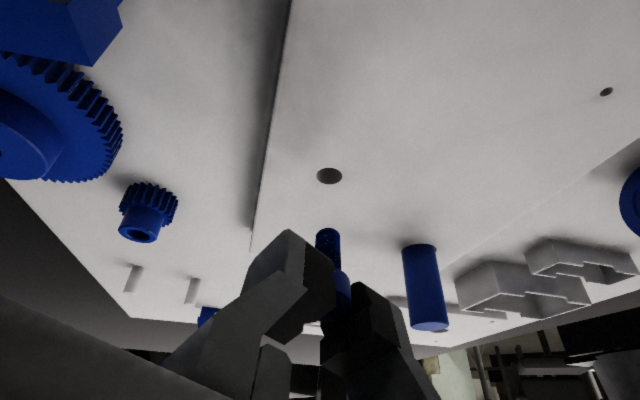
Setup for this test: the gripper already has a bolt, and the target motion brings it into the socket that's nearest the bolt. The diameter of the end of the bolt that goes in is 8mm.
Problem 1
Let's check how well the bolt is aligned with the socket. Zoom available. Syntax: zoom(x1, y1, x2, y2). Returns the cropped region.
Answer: zoom(240, 150, 380, 290)
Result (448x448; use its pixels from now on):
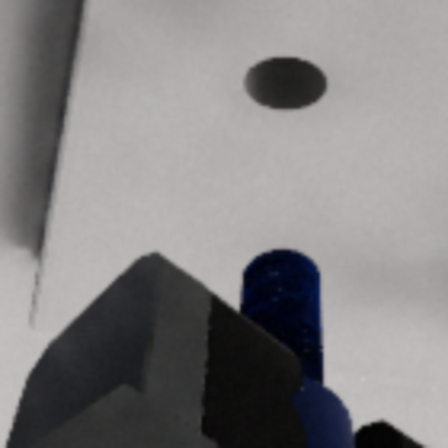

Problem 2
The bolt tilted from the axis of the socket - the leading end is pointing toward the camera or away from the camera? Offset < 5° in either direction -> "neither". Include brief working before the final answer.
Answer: If it were straight, the bolt would be seen about 62° from end-on
It's seen about 38° from end-on
Its back end leans 62 - 38 = 24° toward the camera, so its leading end points away from the camera
Answer: away

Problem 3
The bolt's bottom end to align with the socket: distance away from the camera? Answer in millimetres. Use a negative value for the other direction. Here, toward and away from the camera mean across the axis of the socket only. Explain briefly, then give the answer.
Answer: Leading end at [281, 278], socket at [285, 84]
Gap along the axis ≈ 20.8 mm
Pushed straight in, it lands at [285, 118]
Its miss has a component of 33.4 px away from the camera
Scale that way ≈ 5.52 px/mm
Offset = 33.4 / 5.52 = 6.1 mm
Answer: -6.1

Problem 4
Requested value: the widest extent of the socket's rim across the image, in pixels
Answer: 82

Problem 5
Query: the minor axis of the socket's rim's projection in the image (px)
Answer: 52

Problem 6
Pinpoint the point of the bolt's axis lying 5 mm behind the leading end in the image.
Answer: [280, 310]

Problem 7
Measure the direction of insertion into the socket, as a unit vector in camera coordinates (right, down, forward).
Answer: [0.03, -0.82, 0.57]

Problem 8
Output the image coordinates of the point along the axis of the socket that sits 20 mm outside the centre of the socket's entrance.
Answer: [281, 242]

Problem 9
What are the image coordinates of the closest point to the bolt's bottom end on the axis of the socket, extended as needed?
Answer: [281, 249]
